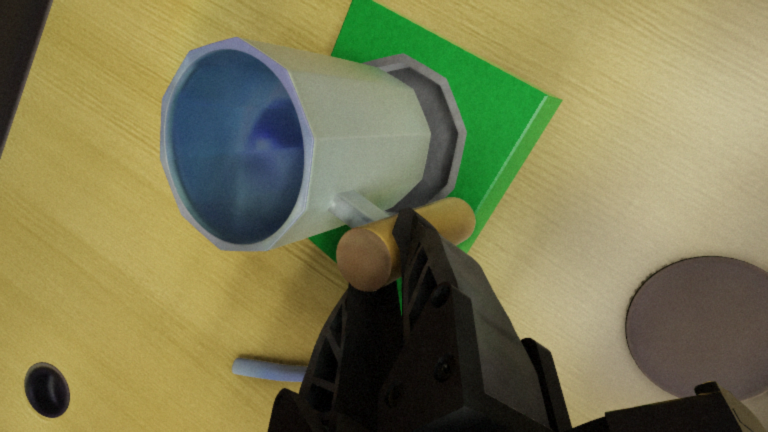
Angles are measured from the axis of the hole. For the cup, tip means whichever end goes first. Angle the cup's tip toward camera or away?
toward
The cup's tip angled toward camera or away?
away
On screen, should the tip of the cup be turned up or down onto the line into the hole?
down
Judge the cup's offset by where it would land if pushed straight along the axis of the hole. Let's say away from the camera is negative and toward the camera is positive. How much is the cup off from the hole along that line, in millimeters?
-11.1 mm
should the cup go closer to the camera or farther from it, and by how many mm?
closer to the camera, 11.1 mm
